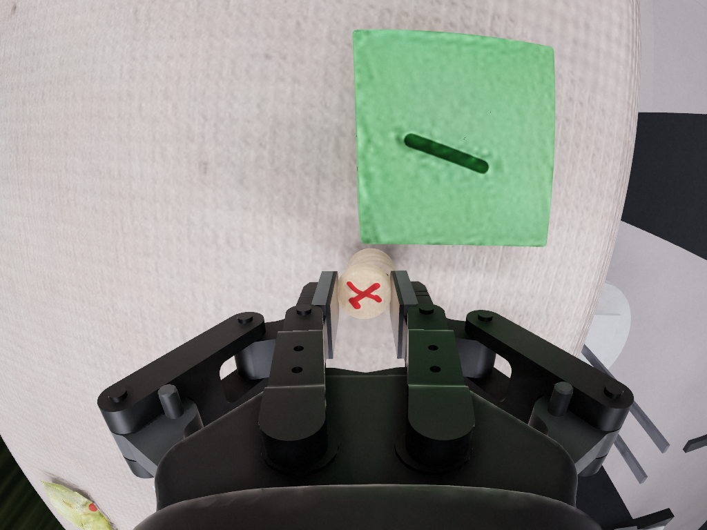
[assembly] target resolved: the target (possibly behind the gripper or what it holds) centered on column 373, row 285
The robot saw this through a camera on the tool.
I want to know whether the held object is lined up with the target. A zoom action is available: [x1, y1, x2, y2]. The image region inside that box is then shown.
[300, 200, 430, 330]
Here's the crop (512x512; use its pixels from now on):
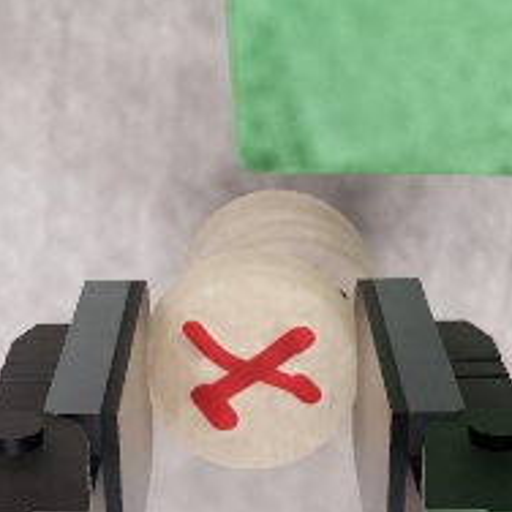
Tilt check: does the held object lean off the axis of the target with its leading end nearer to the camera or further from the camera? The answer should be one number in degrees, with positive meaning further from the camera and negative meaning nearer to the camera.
1
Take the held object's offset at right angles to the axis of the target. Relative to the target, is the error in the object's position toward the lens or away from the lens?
Toward the lens
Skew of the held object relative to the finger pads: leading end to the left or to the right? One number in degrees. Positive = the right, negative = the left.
0
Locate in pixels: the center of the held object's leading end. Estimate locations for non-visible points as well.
[252, 342]
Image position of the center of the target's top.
[290, 335]
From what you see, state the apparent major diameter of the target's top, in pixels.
195
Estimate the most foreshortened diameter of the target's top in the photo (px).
178
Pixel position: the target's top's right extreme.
[388, 330]
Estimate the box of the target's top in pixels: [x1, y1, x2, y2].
[192, 242, 387, 423]
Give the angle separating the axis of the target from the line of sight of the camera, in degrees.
23
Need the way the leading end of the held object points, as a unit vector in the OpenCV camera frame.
[0.02, -0.33, 0.94]
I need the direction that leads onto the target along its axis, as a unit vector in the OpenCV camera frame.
[0.02, -0.34, 0.94]
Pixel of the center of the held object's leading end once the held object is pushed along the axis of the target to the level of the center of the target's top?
[252, 322]
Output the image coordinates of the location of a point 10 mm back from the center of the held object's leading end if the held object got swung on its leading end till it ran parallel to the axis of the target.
[252, 378]
